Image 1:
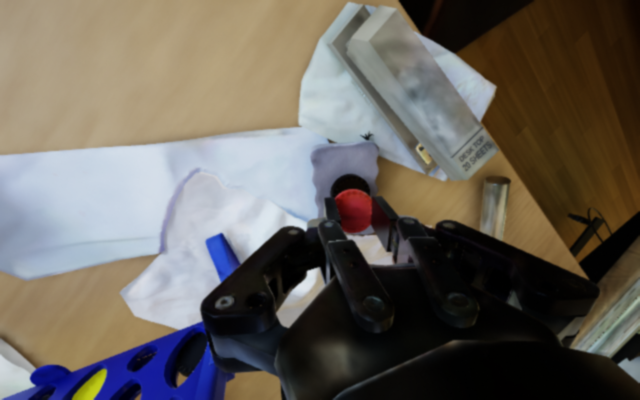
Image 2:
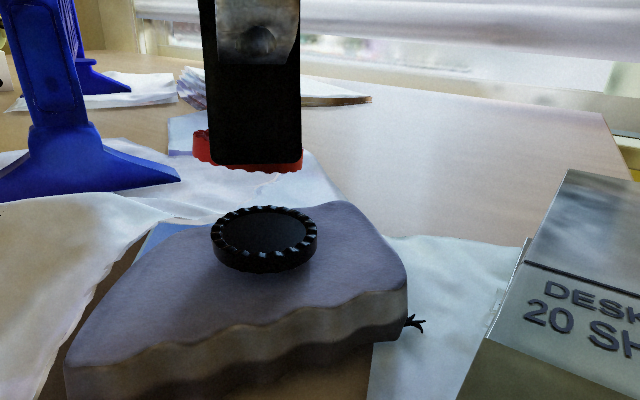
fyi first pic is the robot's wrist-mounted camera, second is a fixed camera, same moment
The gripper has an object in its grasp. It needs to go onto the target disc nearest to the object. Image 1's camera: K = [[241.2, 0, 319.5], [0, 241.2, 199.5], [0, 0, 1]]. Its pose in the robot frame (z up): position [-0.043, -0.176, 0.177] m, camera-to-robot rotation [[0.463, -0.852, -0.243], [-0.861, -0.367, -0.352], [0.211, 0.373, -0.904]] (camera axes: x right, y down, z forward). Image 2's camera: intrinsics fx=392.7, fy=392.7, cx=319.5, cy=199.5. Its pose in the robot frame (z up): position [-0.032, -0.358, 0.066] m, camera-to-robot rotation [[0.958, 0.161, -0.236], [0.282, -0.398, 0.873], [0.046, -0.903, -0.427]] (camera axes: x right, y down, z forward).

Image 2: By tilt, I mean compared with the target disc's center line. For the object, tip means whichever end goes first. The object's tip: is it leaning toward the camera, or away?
toward
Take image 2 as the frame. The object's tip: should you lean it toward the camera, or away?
away
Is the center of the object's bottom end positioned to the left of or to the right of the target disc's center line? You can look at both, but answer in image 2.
left
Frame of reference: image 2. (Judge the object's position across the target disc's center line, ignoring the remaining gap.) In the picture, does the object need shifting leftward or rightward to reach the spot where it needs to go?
It needs shifting rightward.
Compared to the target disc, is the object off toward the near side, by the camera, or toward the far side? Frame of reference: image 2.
Toward the far side, 5 mm.
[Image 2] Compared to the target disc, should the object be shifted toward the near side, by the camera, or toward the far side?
Toward the near side, 5 mm.
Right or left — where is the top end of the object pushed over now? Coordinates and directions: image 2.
It is pushed over to the right.
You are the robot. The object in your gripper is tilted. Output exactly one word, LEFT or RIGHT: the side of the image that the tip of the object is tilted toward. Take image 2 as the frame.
LEFT
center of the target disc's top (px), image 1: [351, 195]
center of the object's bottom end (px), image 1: [352, 209]
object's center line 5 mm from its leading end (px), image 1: [354, 211]
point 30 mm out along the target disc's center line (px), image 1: [366, 210]
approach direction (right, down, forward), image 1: [-0.21, -0.37, 0.90]
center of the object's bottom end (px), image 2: [248, 160]
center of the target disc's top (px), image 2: [264, 227]
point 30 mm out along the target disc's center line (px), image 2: [263, 128]
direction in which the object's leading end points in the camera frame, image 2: [-0.16, 0.95, 0.26]
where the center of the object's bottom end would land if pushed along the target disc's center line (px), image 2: [250, 219]
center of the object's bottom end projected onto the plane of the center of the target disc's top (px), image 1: [344, 200]
